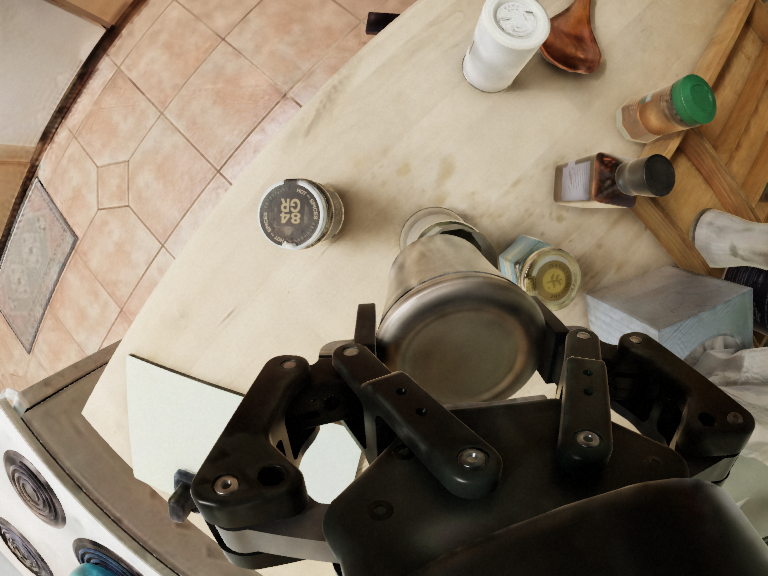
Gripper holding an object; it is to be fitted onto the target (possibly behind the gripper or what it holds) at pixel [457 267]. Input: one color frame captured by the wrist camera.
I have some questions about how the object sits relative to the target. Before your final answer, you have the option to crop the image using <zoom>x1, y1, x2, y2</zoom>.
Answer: <zoom>310, 180, 540, 410</zoom>
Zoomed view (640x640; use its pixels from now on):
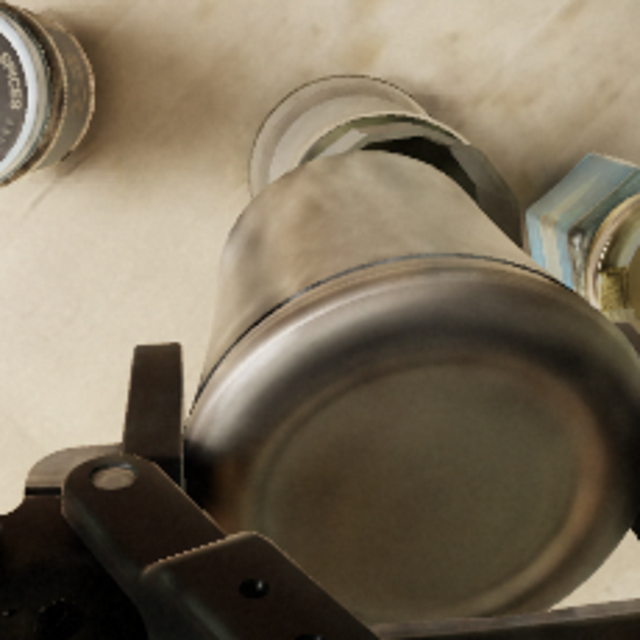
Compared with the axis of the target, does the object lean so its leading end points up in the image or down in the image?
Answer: Up
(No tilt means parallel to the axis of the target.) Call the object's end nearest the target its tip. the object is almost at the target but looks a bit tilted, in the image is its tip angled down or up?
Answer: its tip is angled up.
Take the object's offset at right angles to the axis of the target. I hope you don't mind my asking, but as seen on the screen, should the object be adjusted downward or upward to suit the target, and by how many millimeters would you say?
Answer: Upward, 4.7 mm
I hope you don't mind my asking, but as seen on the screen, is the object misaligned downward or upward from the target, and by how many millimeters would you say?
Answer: Downward, 4.7 mm
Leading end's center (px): (356, 278)
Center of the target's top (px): (411, 243)
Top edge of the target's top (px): (414, 126)
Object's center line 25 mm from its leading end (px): (381, 354)
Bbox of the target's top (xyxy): [296, 127, 523, 357]
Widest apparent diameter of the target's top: 231 px
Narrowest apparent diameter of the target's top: 224 px
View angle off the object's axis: 30°
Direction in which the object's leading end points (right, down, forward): [-0.04, -0.49, 0.87]
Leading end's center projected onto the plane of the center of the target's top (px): (352, 268)
